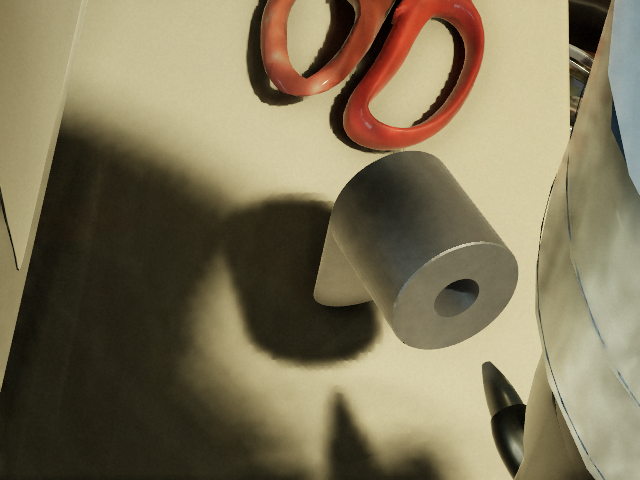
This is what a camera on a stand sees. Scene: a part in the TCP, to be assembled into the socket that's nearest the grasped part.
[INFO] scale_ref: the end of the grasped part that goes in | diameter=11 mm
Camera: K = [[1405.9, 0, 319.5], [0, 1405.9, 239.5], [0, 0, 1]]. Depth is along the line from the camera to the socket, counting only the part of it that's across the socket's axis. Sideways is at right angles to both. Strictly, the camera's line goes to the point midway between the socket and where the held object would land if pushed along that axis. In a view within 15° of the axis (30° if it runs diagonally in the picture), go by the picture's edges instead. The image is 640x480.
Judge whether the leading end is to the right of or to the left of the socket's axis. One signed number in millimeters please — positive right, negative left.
-3.4

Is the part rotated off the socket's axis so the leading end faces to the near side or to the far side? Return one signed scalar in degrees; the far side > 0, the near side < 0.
-6

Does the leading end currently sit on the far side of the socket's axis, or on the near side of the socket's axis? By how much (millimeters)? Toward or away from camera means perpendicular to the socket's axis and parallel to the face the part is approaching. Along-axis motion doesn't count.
Far side, 5.3 mm

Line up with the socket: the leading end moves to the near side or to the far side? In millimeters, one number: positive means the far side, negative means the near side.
-5.3

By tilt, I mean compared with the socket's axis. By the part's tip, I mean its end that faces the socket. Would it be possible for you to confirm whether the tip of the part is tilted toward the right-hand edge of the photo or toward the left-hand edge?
It is tilted toward the right-hand edge.
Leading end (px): (486, 363)
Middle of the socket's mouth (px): (456, 298)
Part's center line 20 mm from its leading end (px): (514, 426)
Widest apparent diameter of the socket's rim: 51 px
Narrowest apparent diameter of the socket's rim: 31 px
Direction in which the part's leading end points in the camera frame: [-0.30, -0.76, 0.57]
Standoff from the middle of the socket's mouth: 19.1 mm
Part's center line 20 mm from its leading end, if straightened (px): (523, 417)
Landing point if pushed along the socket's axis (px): (452, 315)
